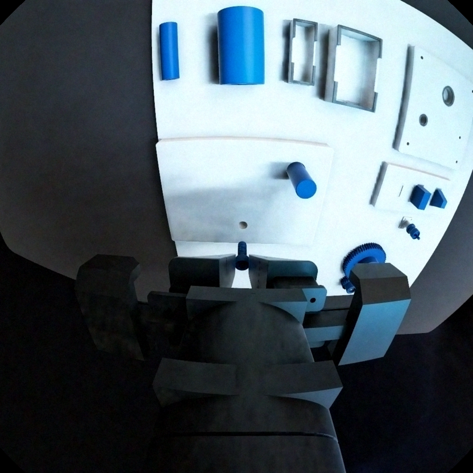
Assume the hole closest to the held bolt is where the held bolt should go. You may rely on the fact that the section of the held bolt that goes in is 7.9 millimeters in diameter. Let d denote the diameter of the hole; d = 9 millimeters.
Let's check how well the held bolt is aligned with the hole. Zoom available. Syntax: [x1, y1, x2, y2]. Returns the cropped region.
[190, 210, 290, 310]
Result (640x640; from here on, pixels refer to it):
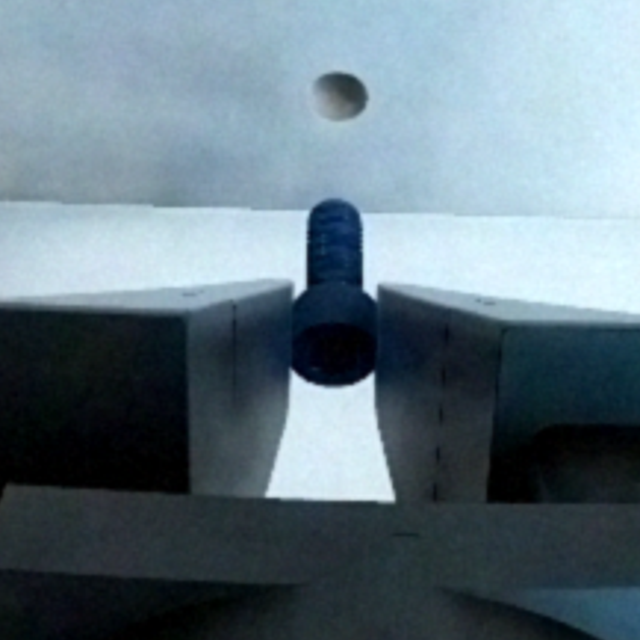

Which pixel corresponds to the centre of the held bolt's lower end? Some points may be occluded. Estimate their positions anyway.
(334, 220)

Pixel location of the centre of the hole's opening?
(337, 97)

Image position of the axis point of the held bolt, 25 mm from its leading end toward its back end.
(333, 341)

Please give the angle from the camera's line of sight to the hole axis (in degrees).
35.3°

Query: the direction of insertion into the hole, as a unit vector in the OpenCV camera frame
[0.03, -0.62, 0.79]

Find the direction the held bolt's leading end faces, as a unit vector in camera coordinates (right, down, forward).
[0.03, -0.61, 0.80]

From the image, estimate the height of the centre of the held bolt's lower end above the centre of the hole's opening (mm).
18 mm

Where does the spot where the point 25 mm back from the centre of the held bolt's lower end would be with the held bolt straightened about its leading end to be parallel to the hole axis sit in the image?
(333, 343)

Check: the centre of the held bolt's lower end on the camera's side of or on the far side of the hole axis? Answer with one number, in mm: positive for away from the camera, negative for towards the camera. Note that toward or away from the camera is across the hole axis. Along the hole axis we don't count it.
9

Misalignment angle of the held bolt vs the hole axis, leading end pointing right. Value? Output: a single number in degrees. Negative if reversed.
-0.3
